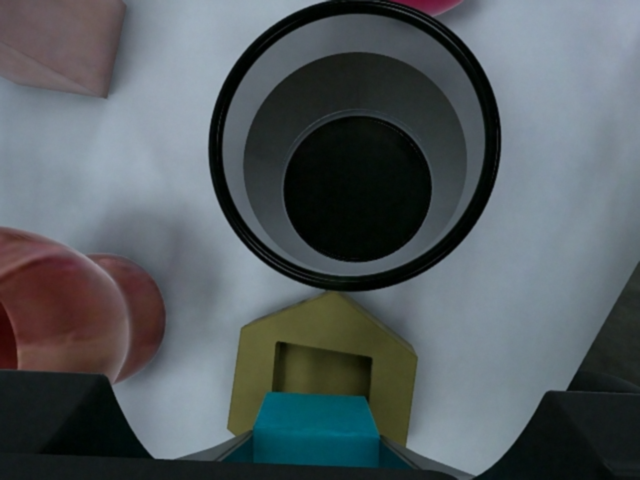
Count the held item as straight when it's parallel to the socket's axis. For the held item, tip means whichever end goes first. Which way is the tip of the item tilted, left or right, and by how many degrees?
Left, 8 degrees

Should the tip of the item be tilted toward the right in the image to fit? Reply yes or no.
yes

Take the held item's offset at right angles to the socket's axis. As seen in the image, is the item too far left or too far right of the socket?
Too far right

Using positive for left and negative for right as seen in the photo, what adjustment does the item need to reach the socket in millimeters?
+3.7 mm

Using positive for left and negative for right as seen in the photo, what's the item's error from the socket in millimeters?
-3.7 mm

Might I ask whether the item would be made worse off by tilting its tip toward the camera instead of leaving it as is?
No

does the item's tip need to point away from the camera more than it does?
no

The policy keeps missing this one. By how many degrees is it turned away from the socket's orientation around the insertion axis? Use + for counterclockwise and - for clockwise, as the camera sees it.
4°

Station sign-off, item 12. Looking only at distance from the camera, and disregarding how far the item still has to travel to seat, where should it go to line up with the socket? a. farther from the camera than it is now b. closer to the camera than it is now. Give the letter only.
b

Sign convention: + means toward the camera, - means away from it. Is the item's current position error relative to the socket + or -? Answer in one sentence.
The error is -.

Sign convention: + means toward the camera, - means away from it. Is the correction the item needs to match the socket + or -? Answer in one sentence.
The correction is +.
